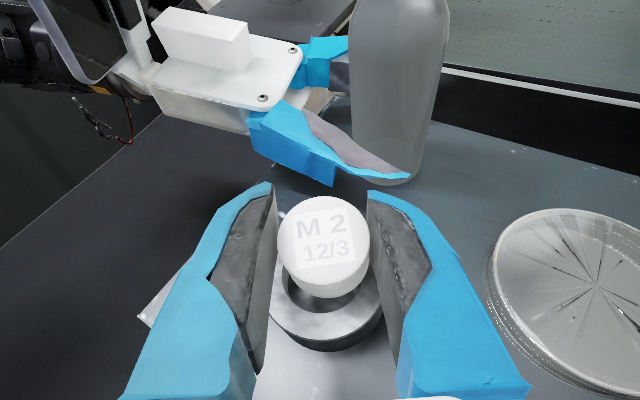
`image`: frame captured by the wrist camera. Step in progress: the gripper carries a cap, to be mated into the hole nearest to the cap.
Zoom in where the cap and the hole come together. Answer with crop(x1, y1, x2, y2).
crop(240, 170, 420, 350)
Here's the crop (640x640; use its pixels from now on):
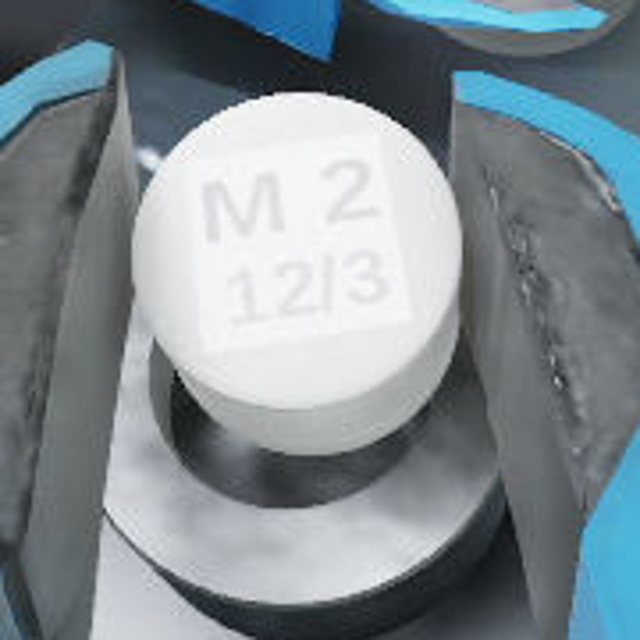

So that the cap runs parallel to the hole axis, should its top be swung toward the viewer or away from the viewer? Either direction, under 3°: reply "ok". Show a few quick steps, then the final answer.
If it were straight, the cap would be seen about 26° from end-on
It's seen about 17° from end-on
Its top leans 26 - 17 = 9° toward the viewer, so its lower end points away from the viewer
Answer: away

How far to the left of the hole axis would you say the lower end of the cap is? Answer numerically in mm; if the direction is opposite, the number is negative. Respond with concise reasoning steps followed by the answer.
Lower end at [311, 302], hole at [291, 358]
Gap along the axis ≈ 13.1 mm
Pushed straight in, it lands at [320, 339]
Its miss has a component of 33.8 px to the right
Scale that way ≈ 6.66 px/mm
Offset = 33.8 / 6.66 = 5.1 mm
Answer: -5.1

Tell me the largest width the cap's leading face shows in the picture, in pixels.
294 px

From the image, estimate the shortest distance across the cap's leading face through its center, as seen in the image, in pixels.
285 px

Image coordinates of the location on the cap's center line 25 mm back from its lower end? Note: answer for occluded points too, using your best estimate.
[295, 243]

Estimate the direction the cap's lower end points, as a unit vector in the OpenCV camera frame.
[0.10, 0.45, 0.89]

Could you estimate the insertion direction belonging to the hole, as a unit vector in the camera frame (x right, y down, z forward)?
[0.13, 0.58, 0.81]

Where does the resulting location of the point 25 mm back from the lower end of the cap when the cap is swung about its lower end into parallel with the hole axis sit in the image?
[289, 214]
